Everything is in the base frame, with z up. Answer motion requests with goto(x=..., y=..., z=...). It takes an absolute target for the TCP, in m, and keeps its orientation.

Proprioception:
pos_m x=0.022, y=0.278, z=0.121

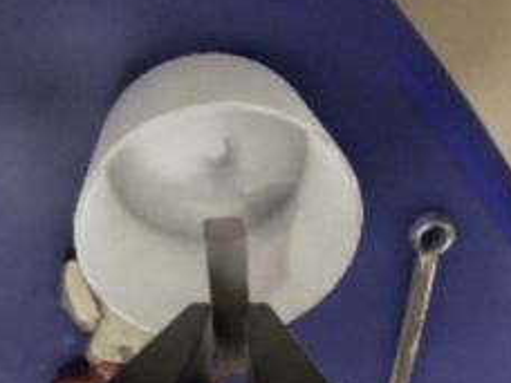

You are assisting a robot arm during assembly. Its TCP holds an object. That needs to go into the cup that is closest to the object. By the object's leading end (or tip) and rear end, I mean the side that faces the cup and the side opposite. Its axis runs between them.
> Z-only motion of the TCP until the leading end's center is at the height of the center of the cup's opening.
goto(x=0.022, y=0.278, z=0.097)
